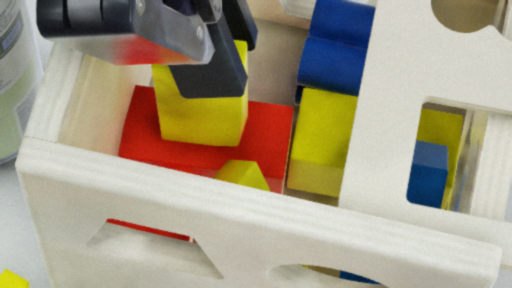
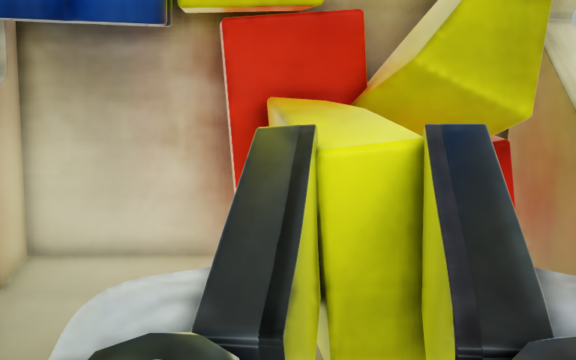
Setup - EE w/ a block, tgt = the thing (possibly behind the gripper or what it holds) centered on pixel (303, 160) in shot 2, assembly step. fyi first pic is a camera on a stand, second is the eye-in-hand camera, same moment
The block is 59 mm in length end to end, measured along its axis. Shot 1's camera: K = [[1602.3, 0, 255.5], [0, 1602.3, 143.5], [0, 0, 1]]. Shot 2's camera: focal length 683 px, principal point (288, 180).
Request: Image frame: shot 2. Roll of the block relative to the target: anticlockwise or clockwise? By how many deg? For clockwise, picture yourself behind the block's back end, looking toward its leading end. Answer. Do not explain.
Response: Anticlockwise, 1°
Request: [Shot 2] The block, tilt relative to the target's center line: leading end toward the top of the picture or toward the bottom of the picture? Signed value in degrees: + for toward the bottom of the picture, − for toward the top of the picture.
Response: -1
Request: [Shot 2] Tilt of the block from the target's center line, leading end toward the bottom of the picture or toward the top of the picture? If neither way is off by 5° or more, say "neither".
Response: neither
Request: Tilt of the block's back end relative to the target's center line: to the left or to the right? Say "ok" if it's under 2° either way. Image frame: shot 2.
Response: ok
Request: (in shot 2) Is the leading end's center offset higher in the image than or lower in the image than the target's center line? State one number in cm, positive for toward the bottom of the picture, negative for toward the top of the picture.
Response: 0.1
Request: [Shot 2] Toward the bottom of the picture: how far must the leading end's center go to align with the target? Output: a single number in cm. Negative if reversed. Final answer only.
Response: -0.1
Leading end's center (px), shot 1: (204, 127)
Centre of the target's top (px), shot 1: (206, 130)
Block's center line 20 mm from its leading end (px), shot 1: (203, 104)
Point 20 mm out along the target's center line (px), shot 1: (206, 106)
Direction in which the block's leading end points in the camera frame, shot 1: [-0.01, 0.38, 0.92]
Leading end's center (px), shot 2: (306, 165)
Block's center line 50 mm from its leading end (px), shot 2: (364, 239)
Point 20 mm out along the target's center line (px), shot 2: (318, 180)
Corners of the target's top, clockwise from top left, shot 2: (220, 17), (365, 7), (377, 289), (245, 303)
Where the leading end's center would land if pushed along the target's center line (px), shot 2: (304, 163)
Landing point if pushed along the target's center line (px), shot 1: (204, 130)
